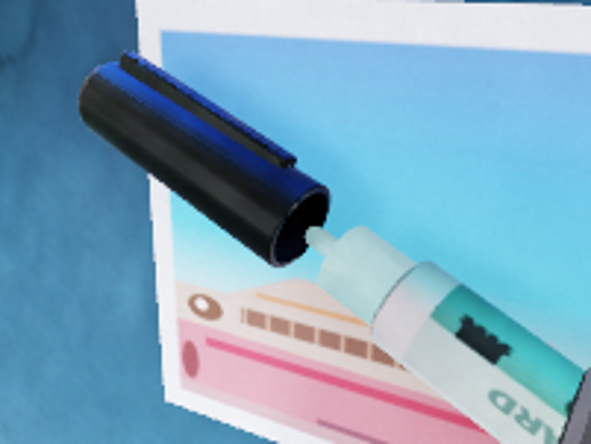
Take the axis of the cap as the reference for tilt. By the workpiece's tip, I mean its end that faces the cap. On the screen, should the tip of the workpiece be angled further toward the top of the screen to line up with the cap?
No

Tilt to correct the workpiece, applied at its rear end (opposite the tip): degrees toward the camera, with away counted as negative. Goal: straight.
-2°
